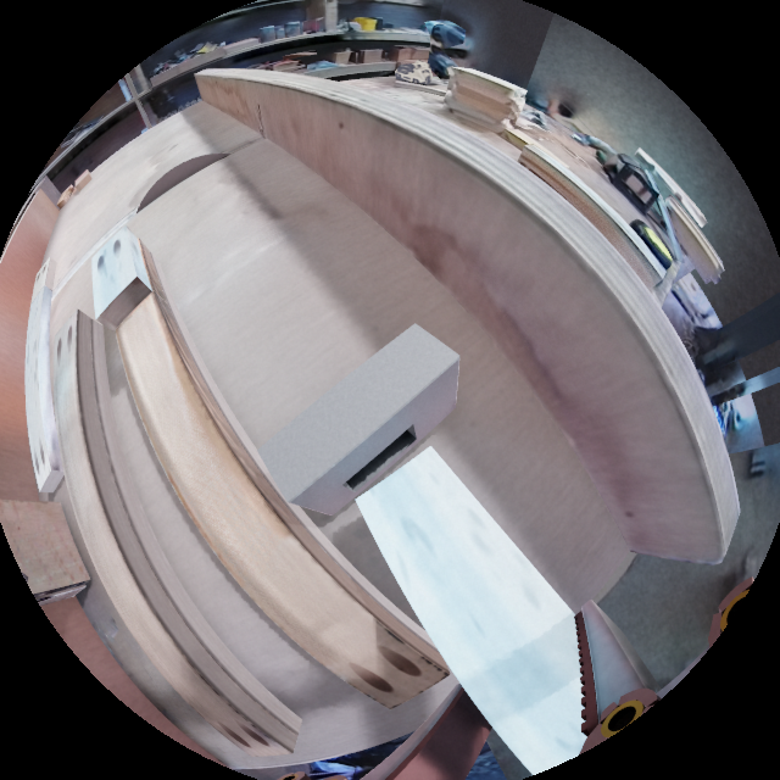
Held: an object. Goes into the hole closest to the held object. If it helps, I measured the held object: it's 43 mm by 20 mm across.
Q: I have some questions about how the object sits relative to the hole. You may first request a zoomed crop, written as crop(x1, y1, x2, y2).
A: crop(230, 370, 560, 700)
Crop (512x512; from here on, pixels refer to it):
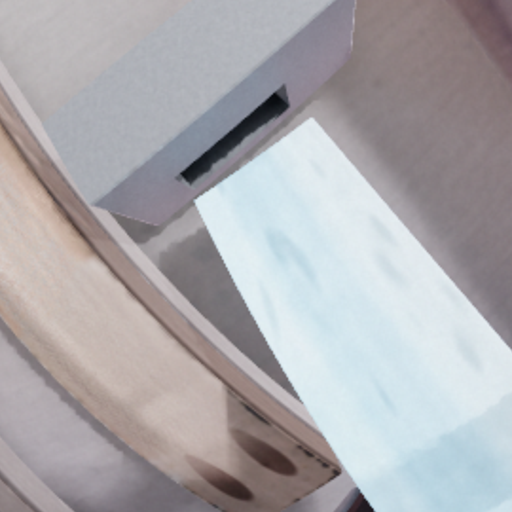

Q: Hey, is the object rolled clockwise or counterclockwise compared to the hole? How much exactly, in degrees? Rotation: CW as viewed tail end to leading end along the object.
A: Counterclockwise, 4°

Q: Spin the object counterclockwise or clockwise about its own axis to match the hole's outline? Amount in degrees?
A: Clockwise, 4°

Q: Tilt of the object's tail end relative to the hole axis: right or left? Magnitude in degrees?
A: Left, 8°

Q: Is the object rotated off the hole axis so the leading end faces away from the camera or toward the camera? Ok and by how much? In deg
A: Away, 20°

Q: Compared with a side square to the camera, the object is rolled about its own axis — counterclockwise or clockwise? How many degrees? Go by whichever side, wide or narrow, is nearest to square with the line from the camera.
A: Counterclockwise, 5°

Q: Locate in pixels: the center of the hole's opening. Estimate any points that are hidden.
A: [236, 140]

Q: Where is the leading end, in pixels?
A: [265, 173]

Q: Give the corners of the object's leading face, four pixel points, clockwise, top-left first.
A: [193, 200], [311, 116], [329, 146], [223, 222]

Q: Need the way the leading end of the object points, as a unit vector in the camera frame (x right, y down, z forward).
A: [-0.43, -0.49, 0.76]

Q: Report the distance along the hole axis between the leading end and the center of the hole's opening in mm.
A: 14.4 mm

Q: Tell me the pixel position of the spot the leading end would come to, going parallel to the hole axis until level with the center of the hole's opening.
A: [235, 141]
